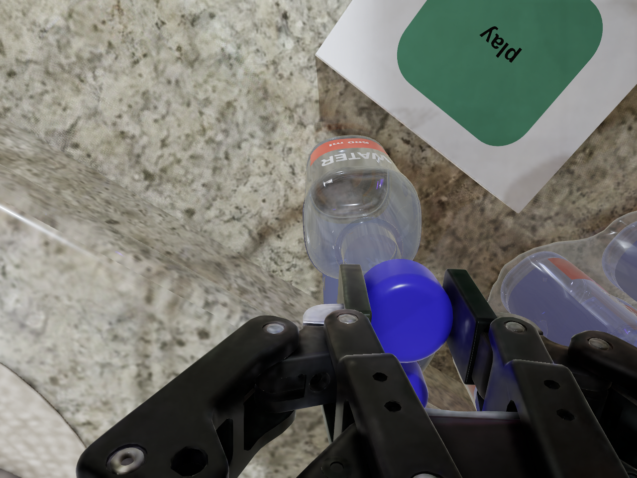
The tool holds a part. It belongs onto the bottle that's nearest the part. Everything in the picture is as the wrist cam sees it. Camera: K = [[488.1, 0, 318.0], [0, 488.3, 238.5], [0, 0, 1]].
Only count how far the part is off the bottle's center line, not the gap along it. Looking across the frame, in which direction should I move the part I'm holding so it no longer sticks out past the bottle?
To the left.
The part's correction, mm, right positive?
-5 mm
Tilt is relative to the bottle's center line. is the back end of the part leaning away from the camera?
no
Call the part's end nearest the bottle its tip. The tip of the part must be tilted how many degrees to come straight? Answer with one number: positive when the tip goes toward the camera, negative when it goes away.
+6°
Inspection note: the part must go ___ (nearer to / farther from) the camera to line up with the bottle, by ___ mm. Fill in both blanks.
Farther from, 1 mm
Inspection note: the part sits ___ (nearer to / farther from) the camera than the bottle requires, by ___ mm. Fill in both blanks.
Nearer to, 1 mm
